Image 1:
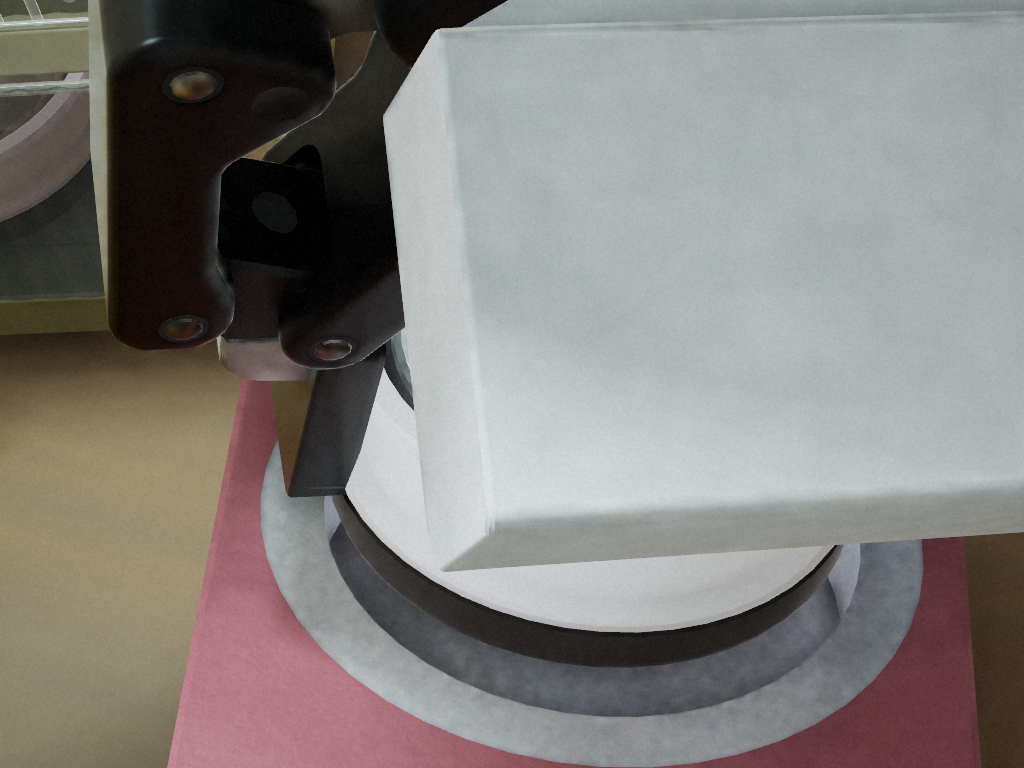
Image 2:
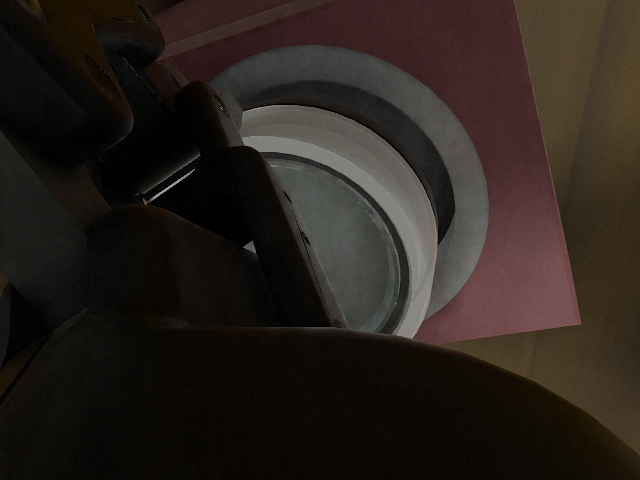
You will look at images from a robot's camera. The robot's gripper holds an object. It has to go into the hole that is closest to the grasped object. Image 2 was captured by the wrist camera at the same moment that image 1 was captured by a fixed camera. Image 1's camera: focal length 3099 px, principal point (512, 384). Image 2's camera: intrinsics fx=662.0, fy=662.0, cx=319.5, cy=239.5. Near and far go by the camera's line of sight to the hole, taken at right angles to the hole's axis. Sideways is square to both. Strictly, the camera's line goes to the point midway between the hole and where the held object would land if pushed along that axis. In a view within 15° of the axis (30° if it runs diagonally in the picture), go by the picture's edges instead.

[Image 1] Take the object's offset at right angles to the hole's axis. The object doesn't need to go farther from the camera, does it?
No, it doesn't.
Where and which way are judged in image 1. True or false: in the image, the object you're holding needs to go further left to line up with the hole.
False
